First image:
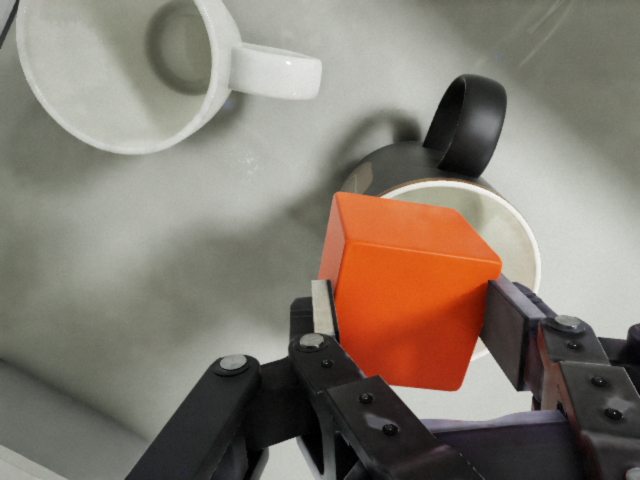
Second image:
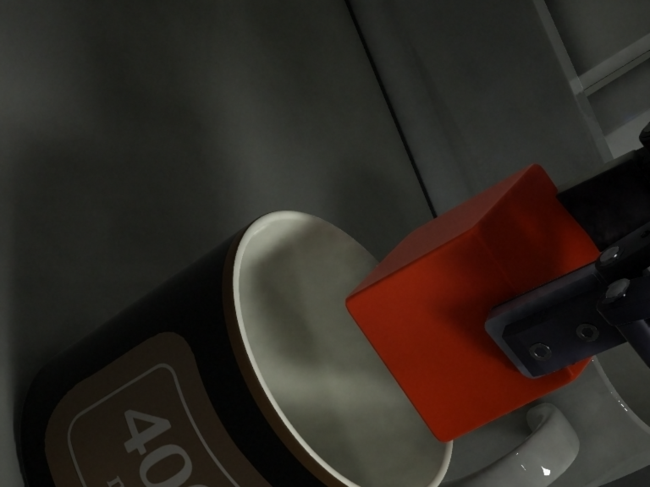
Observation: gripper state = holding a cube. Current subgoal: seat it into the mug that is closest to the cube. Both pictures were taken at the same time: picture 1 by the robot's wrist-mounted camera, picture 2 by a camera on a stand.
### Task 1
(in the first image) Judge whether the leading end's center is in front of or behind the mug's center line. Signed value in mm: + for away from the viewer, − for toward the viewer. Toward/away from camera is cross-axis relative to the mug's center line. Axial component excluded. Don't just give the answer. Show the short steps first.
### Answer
The first image: leading end at (382, 257), mug at (432, 282)
The second image: leading end at (424, 336), mug at (347, 353)
Let g be the gap along the axis, d the offset away from the first image's camera, and s the offset to the right in the first image
s ≈ -16.9 mm
In the first image it looks -16.2 mm out along the axis: 0.48 g + 0.87 d + 0.07 s = -16.2
In the second image it looks 21.4 mm out along the axis: 0.85 g - 0.33 d - 0.41 s = 21.4
Solving: g = 8.5 mm, d = -22.0 mm
So: -22.0
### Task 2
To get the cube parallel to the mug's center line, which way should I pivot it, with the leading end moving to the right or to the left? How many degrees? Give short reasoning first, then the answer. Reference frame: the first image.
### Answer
Leading end at (382, 257)
30 mm back along its center line: (396, 293)
If it were straight, that would be at (389, 292)
The difference has a component of 6.9 px to the right
At about 2.9 px/mm, that's 6.9 / 2.9 = 2.4 mm
Its back end leans asin(2.4 / 30) = 5° that way, so its leading end points to the left
So: 5° right
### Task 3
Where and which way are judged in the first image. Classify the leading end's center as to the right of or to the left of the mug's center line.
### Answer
Left
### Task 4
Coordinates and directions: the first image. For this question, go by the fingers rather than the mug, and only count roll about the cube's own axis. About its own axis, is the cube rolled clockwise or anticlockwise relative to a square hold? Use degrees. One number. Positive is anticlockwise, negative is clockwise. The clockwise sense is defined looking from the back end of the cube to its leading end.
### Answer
-13
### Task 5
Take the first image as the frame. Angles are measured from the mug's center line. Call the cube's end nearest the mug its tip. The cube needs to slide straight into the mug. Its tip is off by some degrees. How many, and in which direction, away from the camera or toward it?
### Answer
2 degrees, toward the camera.
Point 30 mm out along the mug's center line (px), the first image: (446, 319)
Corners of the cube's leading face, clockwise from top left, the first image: (334, 189), (456, 208), (424, 317), (312, 303)
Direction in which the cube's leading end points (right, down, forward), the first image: [-0.05, -0.38, 0.92]
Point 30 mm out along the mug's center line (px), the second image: (429, 306)
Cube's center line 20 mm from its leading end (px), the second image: (476, 309)
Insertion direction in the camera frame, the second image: [-0.73, 0.45, 0.51]
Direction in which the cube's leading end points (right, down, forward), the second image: [-0.70, 0.41, 0.58]
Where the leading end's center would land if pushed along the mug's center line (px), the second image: (402, 349)
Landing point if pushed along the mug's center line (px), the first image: (380, 248)
